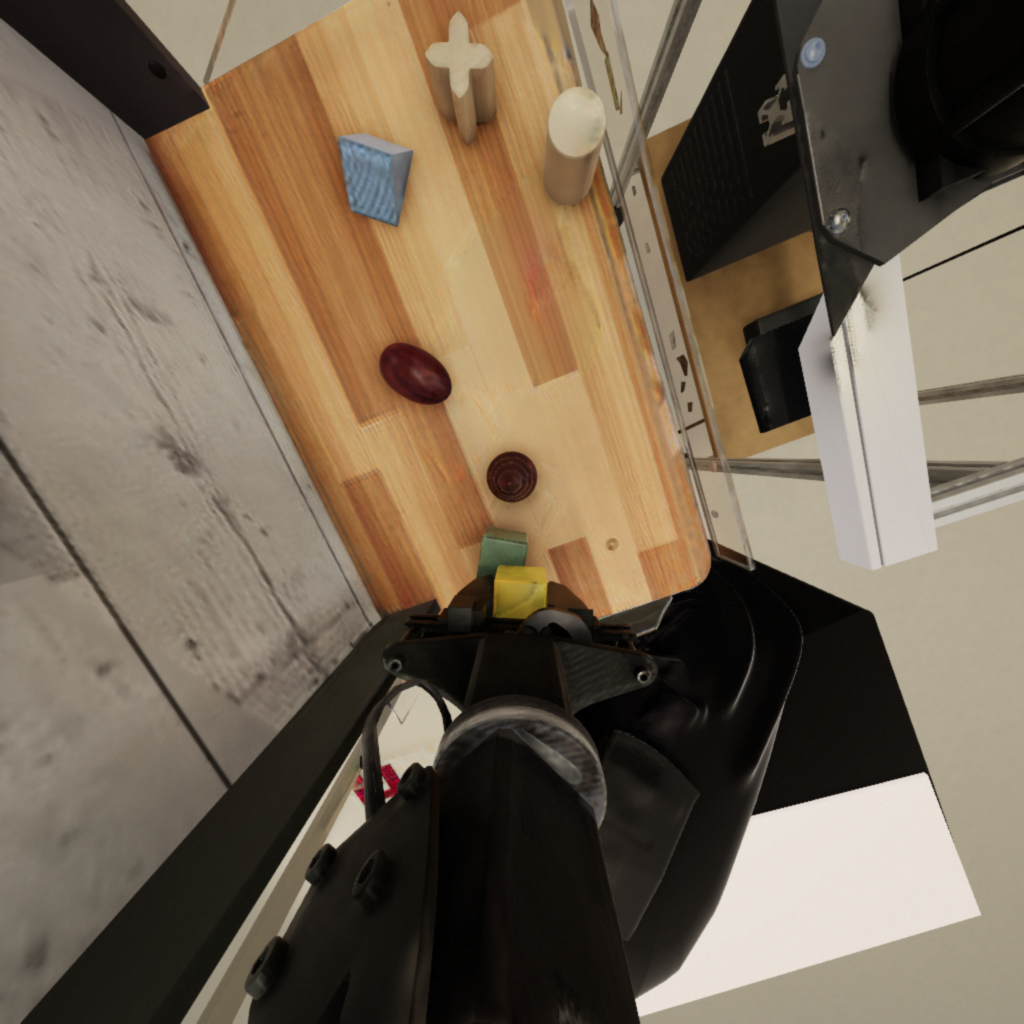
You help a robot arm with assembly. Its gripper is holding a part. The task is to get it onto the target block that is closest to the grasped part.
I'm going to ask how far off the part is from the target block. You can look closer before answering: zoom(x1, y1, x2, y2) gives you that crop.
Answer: zoom(460, 480, 630, 650)
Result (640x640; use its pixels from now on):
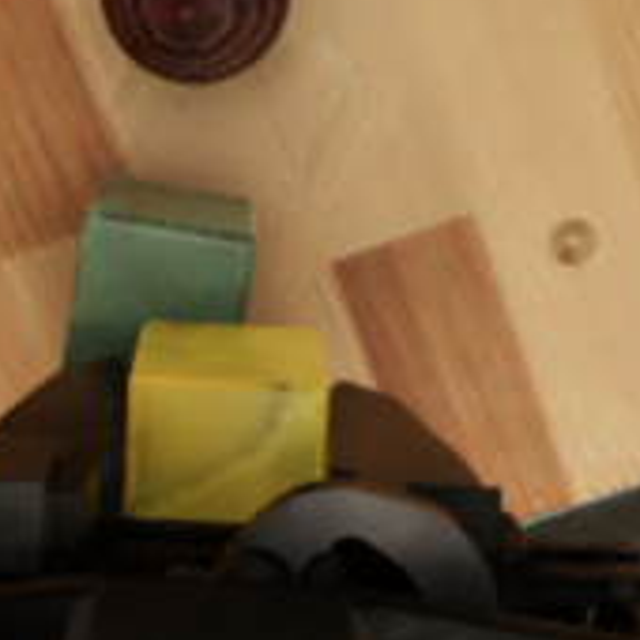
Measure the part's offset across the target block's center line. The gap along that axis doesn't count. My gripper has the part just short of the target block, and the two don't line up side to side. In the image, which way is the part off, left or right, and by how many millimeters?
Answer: Right, 14.4 mm
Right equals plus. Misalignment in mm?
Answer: 14.4 mm
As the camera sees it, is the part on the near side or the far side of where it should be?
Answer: the near side
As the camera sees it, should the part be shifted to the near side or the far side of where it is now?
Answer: the far side
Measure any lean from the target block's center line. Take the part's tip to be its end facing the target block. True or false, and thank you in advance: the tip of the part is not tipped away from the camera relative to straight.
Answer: False
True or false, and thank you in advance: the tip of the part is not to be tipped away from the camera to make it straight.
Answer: True
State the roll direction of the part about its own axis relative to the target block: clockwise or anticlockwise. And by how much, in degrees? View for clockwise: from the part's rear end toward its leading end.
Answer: 7 deg anticlockwise
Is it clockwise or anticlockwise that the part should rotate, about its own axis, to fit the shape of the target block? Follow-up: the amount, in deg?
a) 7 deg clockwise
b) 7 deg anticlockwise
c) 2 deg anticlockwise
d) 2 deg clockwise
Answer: a
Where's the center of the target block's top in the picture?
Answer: (143, 396)
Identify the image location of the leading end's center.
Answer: (228, 408)
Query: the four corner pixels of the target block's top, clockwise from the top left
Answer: (84, 210), (260, 239), (199, 571), (33, 544)
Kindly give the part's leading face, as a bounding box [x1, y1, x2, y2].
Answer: [138, 319, 320, 497]
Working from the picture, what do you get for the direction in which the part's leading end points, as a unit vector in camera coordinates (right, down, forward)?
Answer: [0.03, -0.11, 0.99]
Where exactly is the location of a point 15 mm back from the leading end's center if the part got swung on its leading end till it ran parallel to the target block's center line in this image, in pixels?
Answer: (228, 451)
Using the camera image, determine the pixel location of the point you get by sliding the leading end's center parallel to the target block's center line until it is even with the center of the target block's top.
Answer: (228, 396)
